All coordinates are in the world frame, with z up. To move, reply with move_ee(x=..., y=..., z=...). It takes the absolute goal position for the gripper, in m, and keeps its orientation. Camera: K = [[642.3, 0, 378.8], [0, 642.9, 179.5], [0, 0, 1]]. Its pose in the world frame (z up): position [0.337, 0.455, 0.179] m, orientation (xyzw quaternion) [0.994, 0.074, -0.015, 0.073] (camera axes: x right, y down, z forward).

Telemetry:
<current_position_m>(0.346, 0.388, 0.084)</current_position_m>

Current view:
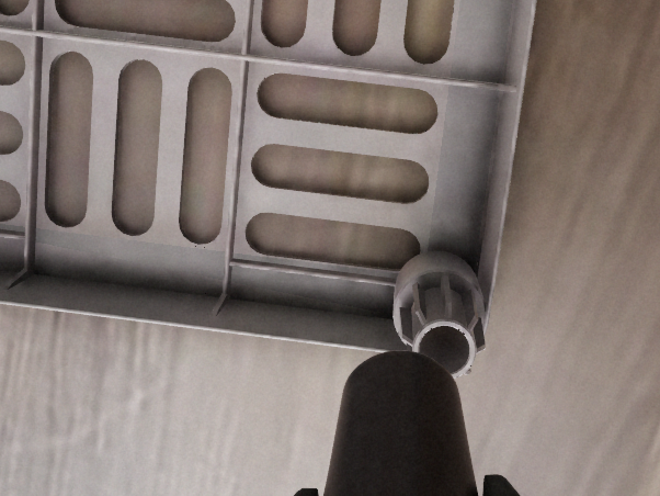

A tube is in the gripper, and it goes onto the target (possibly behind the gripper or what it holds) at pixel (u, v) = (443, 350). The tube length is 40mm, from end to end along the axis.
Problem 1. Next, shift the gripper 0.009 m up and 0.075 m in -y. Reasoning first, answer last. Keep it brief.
Now at (0.346, 0.388, 0.084)
Move by (0.000, -0.075, 0.009)
x: 0.346 + 0.000 = 0.346
y: 0.388 - 0.075 = 0.313
z: 0.084 + 0.009 = 0.093
Answer: move_ee(x=0.346, y=0.313, z=0.093)

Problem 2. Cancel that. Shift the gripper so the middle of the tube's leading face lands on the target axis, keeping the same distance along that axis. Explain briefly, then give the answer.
Now at (0.346, 0.388, 0.084)
Move by (0.009, 0.003, 0.000)
x: 0.346 + 0.009 = 0.355
y: 0.388 + 0.003 = 0.391
z: 0.084 + 0.000 = 0.084
Answer: move_ee(x=0.355, y=0.391, z=0.084)
